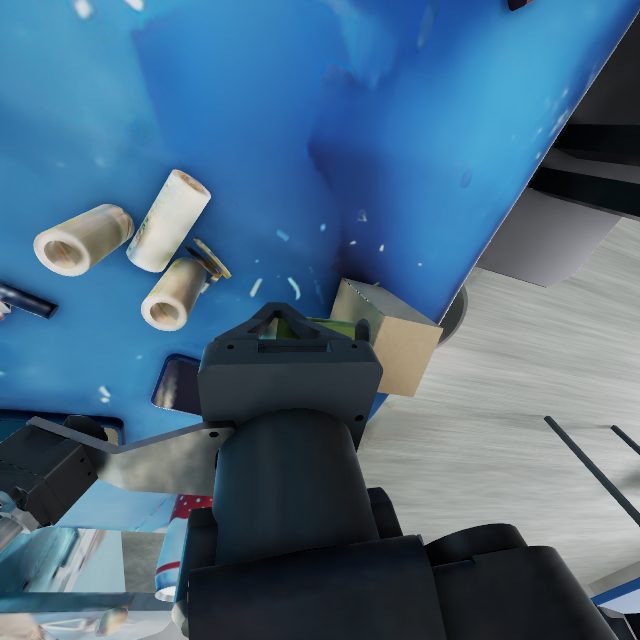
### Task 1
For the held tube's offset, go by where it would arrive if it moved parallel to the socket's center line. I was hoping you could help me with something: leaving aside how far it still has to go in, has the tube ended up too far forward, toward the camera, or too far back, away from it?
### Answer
back

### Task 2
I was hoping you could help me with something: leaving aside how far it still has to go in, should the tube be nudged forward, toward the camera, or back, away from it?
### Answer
forward

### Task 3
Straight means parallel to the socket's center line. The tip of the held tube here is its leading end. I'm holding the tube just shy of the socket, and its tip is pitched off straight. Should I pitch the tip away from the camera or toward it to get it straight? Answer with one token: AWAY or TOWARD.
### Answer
AWAY

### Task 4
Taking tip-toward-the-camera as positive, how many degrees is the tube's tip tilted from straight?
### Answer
13 degrees

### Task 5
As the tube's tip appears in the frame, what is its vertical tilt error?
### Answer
Tip tilted up

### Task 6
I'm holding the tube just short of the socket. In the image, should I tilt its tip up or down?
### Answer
Down
